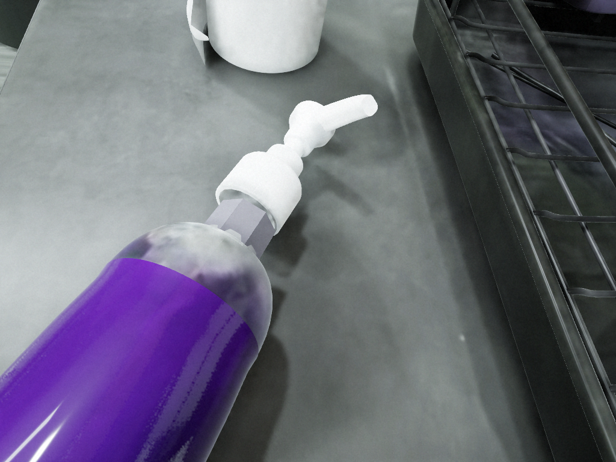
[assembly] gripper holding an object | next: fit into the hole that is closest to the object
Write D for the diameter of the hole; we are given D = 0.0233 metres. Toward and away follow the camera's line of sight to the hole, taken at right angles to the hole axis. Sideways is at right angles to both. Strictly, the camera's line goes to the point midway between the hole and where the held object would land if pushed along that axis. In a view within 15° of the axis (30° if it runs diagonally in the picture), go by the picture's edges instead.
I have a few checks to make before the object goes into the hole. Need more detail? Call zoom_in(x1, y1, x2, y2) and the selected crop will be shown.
zoom_in(10, 120, 290, 400)
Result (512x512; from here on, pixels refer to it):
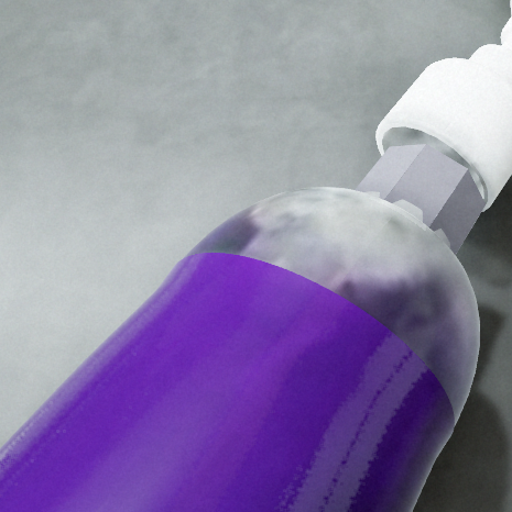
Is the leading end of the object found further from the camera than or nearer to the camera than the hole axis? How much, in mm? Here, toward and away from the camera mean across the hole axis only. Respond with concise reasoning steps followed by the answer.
Leading end at (432, 188), hole at (432, 169)
Gap along the axis ≈ 6.0 mm
Pushed straight in, it lands at (448, 165)
Its miss has a component of 13.0 px nearer to the camera
Scale that way ≈ 2.4 px/mm
Offset = 13.0 / 2.4 = 5.4 mm
Answer: 5.4 mm nearer
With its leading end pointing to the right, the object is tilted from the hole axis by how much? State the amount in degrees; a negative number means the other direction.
-1
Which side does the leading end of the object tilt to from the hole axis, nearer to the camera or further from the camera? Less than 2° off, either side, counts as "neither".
further
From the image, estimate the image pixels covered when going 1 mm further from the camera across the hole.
2.3
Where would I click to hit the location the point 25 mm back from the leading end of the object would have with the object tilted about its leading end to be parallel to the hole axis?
(354, 295)
